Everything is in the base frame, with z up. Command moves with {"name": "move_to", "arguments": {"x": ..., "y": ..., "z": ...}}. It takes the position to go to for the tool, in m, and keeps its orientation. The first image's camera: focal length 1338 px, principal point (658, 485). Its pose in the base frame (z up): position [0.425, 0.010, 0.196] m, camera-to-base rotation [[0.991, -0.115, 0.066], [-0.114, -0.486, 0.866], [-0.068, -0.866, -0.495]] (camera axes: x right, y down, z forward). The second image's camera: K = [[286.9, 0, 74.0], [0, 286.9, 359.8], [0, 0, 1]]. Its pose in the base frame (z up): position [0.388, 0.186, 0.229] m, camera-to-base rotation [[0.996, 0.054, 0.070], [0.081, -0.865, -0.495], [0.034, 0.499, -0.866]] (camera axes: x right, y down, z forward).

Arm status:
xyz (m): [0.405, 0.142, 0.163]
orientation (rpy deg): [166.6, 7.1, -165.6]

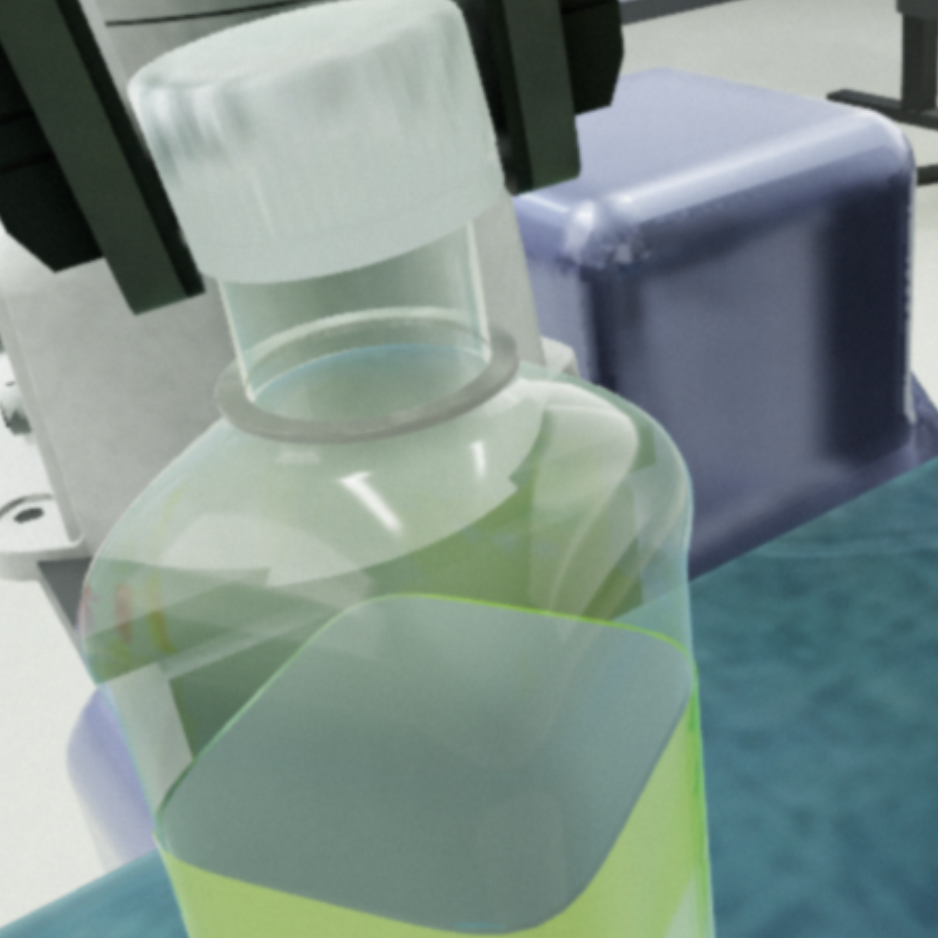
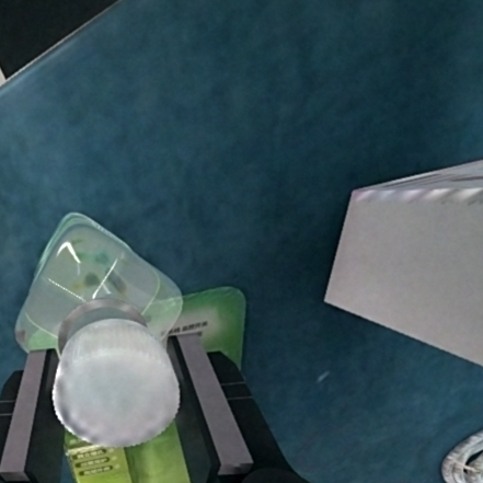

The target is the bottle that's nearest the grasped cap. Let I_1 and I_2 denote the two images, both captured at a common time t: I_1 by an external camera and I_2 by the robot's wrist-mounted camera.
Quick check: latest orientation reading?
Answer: [166.6, 7.1, -165.6]

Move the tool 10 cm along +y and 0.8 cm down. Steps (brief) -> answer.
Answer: Now at [0.405, 0.142, 0.163]
Move by [0.000, 0.100, -0.008]
x: 0.405 + 0.000 = 0.405
y: 0.142 + 0.100 = 0.242
z: 0.163 - 0.008 = 0.155
Final answer: {"name": "move_to", "arguments": {"x": 0.405, "y": 0.242, "z": 0.155}}

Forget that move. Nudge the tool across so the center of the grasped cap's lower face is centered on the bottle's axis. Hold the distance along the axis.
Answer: {"name": "move_to", "arguments": {"x": 0.404, "y": 0.142, "z": 0.163}}
